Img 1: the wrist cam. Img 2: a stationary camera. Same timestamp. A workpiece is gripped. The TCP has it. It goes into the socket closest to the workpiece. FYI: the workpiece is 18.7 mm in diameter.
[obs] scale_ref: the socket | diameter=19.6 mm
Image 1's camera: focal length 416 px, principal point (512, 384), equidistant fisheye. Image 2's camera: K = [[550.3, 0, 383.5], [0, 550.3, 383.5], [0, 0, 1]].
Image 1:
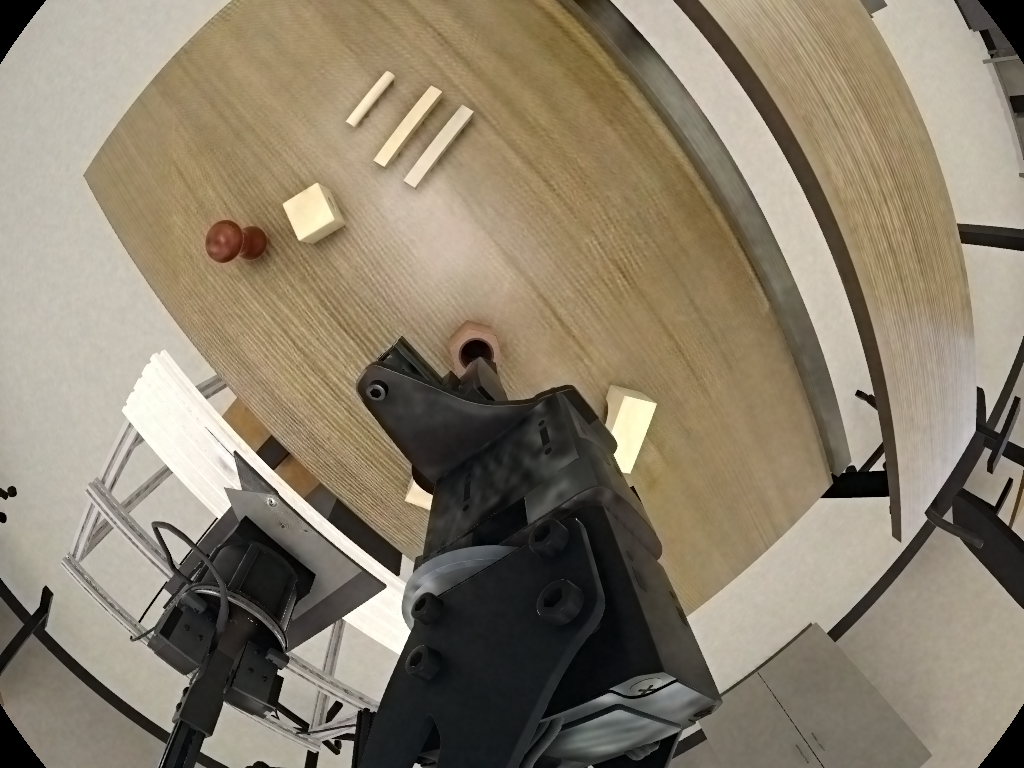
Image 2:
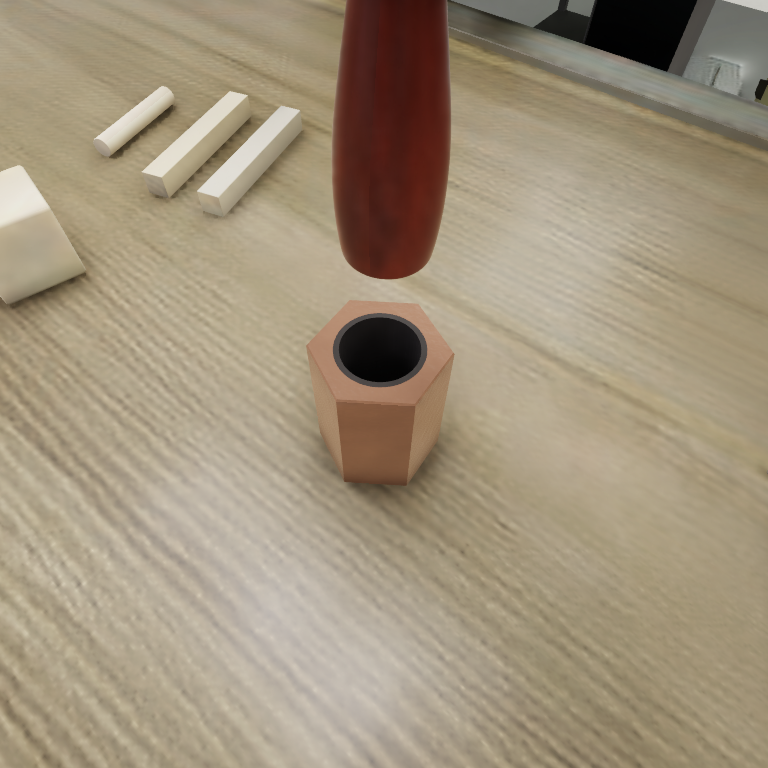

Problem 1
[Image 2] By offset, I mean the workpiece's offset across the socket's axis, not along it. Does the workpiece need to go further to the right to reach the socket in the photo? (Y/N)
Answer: N
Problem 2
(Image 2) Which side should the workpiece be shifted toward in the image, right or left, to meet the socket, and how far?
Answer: Left, 1 mm
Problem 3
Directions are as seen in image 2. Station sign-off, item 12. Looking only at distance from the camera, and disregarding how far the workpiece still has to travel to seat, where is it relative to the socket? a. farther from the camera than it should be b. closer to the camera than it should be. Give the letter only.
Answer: b
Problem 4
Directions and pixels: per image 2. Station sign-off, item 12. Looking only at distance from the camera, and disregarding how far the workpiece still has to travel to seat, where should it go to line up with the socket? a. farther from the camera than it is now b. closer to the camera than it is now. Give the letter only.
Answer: a
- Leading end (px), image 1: (480, 373)
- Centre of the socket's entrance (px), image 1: (476, 355)
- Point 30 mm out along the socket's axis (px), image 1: (479, 366)
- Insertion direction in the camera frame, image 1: [-0.14, -0.27, 0.95]
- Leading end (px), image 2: (387, 248)
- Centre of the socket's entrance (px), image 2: (380, 348)
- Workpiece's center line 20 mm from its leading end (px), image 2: (390, 150)
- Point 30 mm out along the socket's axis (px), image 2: (381, 251)
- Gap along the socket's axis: 33 mm
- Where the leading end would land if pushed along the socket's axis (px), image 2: (384, 358)
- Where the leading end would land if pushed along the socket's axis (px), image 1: (476, 360)
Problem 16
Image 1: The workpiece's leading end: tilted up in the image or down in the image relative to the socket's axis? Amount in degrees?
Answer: 0.8° up
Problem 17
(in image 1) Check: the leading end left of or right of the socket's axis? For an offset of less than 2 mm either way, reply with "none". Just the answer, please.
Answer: none
